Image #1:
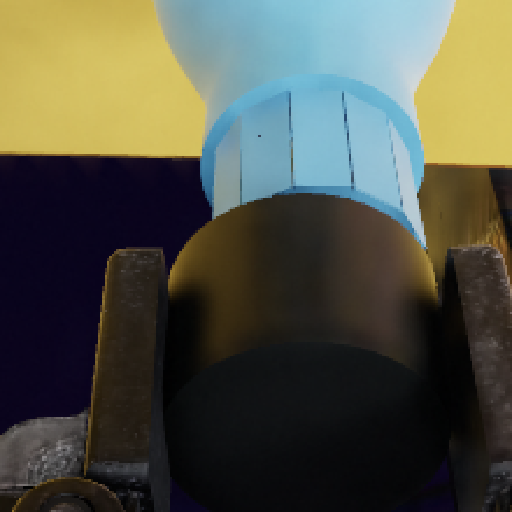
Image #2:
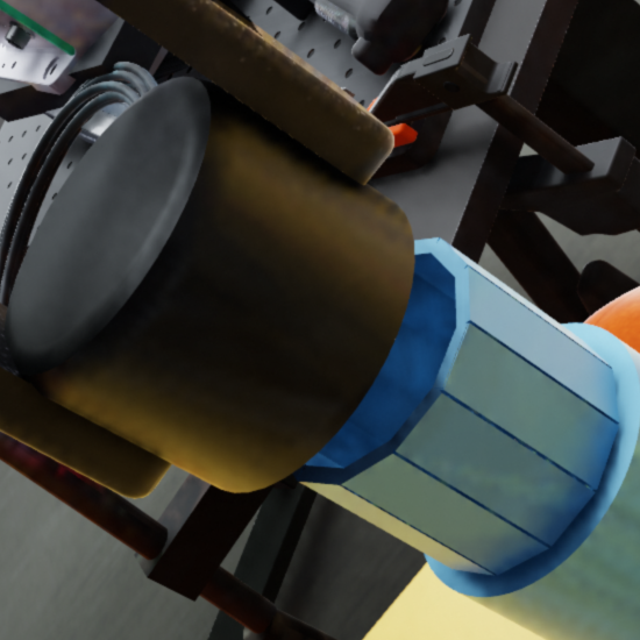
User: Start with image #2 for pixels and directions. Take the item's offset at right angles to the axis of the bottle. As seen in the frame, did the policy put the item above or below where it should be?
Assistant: Below
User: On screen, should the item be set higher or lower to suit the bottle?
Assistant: higher
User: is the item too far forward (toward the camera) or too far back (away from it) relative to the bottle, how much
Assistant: too far back, 2 mm
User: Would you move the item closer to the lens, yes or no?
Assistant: Yes
